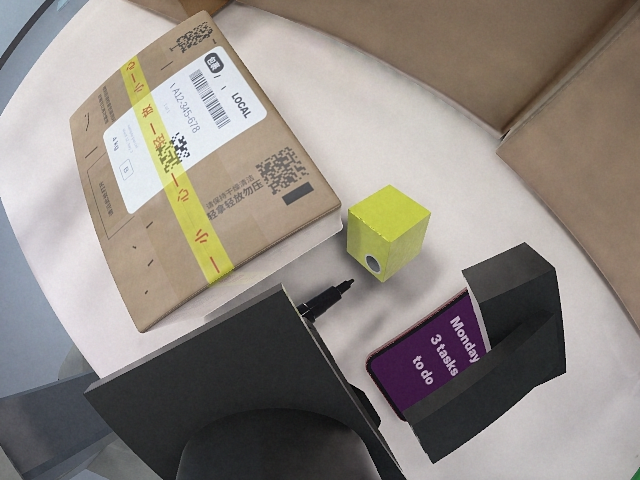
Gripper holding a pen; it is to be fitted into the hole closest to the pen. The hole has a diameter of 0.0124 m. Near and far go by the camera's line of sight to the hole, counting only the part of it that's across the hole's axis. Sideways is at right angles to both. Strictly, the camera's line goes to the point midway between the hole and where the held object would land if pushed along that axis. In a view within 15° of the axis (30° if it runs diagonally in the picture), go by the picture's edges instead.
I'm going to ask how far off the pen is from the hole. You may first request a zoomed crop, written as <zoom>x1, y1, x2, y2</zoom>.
<zoom>280, 220, 390, 330</zoom>
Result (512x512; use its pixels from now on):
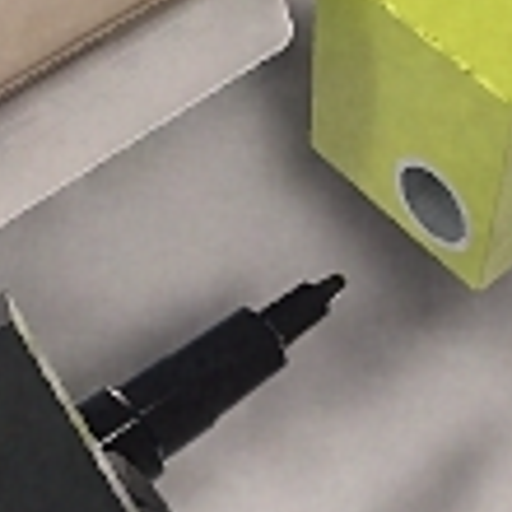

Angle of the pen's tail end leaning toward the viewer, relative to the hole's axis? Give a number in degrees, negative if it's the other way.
0

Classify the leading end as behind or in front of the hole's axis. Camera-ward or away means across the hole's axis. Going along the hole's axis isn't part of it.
behind

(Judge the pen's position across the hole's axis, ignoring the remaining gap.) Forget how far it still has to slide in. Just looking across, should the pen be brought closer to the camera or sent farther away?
closer

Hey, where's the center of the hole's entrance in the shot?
(432, 204)

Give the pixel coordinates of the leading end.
(346, 275)

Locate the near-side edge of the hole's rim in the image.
(450, 191)

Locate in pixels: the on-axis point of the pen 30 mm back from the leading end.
(173, 402)

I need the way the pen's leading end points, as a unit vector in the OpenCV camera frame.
[0.78, -0.50, 0.38]

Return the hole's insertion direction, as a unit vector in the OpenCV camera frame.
[0.78, -0.49, 0.39]

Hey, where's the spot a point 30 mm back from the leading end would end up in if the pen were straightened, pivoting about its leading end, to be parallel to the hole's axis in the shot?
(172, 399)

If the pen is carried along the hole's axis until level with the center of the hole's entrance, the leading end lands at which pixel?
(425, 217)
